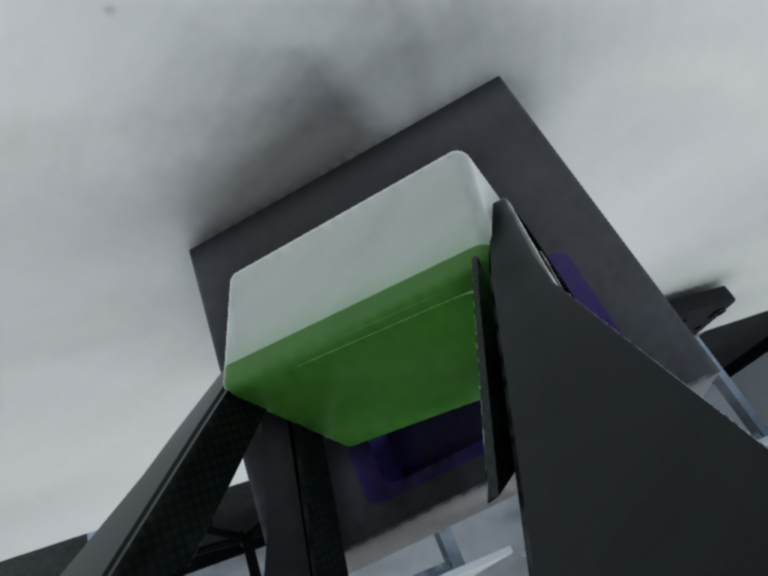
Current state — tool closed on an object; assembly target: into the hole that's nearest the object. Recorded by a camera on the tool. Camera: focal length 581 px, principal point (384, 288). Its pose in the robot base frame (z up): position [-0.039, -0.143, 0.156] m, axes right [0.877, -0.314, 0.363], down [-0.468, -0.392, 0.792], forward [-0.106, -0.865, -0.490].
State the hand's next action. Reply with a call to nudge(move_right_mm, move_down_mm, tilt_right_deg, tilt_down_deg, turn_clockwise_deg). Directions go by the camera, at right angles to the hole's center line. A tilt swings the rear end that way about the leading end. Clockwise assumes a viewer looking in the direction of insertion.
nudge(3.8, 2.1, 15, 7, -12)

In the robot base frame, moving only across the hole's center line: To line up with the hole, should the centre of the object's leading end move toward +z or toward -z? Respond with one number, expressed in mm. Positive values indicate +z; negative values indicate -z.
+3.4

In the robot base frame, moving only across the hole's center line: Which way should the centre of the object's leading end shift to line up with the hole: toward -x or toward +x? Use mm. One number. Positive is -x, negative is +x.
-2.7

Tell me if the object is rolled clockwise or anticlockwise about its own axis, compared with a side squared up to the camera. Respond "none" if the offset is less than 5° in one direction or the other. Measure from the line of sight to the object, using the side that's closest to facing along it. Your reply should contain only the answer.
clockwise

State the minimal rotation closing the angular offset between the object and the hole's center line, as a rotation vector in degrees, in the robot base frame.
[12, 0, -11]

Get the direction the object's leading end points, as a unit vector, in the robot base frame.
[0.20, -0.96, 0.21]

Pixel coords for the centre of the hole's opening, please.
(469, 373)

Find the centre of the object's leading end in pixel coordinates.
(444, 355)

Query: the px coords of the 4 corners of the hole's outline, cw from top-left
(342, 374), (549, 267), (617, 373), (385, 487)

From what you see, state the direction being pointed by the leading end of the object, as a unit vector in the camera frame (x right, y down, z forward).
[0.55, 0.45, 0.70]

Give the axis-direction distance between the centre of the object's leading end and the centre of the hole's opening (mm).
8.1 mm

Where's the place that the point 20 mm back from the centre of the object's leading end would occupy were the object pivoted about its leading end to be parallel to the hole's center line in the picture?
(419, 322)

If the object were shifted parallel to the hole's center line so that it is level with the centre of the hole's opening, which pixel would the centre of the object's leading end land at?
(452, 365)
